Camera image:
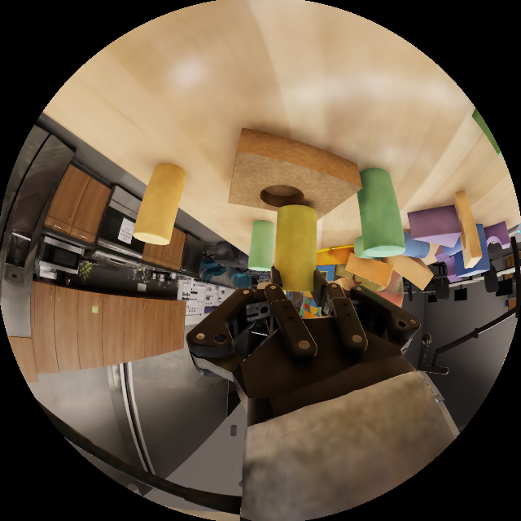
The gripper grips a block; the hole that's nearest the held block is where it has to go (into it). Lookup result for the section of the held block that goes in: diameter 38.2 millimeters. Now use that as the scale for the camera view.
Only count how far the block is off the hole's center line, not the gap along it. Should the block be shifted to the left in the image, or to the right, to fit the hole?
It should be shifted to the left.

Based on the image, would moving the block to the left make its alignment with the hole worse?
No

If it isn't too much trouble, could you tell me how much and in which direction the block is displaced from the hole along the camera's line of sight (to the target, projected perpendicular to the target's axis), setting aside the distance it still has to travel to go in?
17 mm away from the camera

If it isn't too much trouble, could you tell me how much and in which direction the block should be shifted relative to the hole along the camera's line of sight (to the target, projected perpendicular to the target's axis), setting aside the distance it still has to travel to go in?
17 mm toward the camera

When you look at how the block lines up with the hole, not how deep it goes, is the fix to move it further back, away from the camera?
No

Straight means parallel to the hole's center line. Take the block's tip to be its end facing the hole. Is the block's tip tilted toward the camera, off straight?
Yes.

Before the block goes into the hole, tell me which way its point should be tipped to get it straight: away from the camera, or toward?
Away
